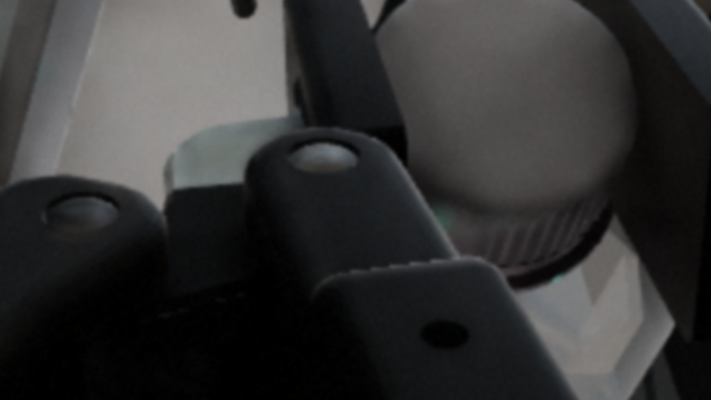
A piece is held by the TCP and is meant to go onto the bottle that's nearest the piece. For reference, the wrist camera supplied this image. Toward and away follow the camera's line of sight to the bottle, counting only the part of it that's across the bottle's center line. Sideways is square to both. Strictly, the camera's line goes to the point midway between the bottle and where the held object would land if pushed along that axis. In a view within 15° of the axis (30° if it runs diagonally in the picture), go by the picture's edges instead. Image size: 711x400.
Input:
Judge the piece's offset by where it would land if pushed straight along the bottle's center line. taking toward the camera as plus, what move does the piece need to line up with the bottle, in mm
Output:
+1 mm

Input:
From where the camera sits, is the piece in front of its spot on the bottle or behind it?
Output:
behind

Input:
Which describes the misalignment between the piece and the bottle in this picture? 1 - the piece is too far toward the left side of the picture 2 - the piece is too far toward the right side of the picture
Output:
1

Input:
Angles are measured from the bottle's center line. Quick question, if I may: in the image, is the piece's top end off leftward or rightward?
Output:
It is off 4° leftward.

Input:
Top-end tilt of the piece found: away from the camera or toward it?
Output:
The top end is tilted 19° toward the camera.

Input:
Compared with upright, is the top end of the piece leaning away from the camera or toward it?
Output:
toward
